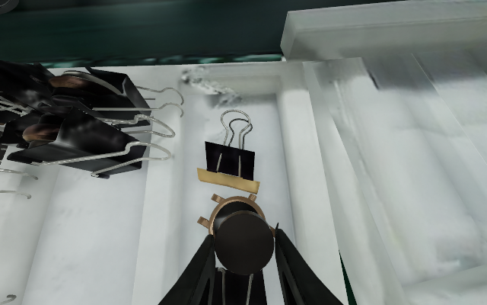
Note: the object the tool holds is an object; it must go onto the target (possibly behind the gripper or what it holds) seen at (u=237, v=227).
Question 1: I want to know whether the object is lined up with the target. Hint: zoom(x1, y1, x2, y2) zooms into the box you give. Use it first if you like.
zoom(170, 150, 320, 300)
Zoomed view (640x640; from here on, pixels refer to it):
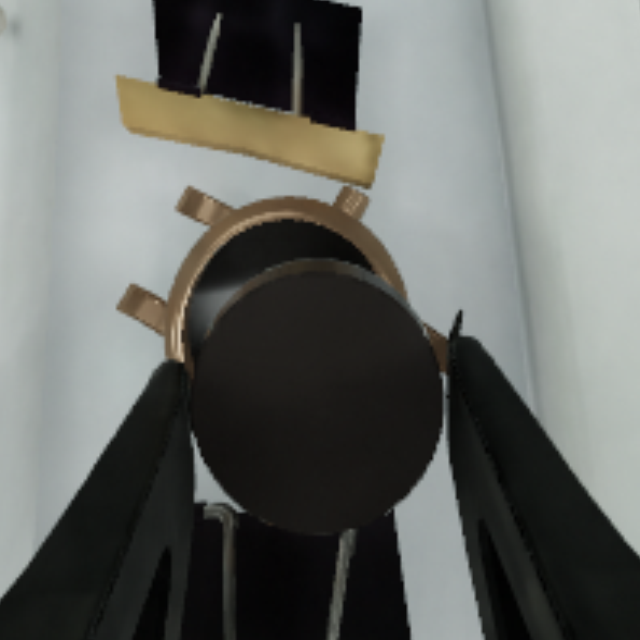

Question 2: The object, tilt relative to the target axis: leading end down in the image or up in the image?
up

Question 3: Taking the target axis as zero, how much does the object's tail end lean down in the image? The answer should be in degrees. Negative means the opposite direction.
14

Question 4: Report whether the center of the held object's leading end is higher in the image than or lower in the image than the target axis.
lower

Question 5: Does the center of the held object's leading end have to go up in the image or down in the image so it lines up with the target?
up

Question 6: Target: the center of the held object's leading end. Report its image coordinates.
(317, 377)

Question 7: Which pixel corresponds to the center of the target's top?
(287, 330)

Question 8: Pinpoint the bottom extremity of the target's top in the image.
(285, 471)

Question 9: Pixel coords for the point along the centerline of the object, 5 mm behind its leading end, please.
(317, 395)

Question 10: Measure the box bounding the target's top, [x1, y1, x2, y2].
[168, 203, 407, 468]

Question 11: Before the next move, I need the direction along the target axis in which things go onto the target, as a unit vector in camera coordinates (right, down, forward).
[0.00, 0.29, 0.96]

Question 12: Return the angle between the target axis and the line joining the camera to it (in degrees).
9 degrees

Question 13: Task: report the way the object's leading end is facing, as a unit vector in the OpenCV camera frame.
[0.01, 0.04, 1.00]

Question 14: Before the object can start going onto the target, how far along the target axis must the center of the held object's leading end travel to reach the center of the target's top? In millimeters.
Unclear from nearly end-on: about 1 to 14 mm. A side view would help.

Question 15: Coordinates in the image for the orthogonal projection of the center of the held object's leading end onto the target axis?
(284, 343)

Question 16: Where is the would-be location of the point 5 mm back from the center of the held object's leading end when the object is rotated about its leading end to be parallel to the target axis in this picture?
(317, 385)

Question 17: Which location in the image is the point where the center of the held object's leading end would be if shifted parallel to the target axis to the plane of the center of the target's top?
(316, 361)

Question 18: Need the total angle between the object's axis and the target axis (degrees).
14 degrees
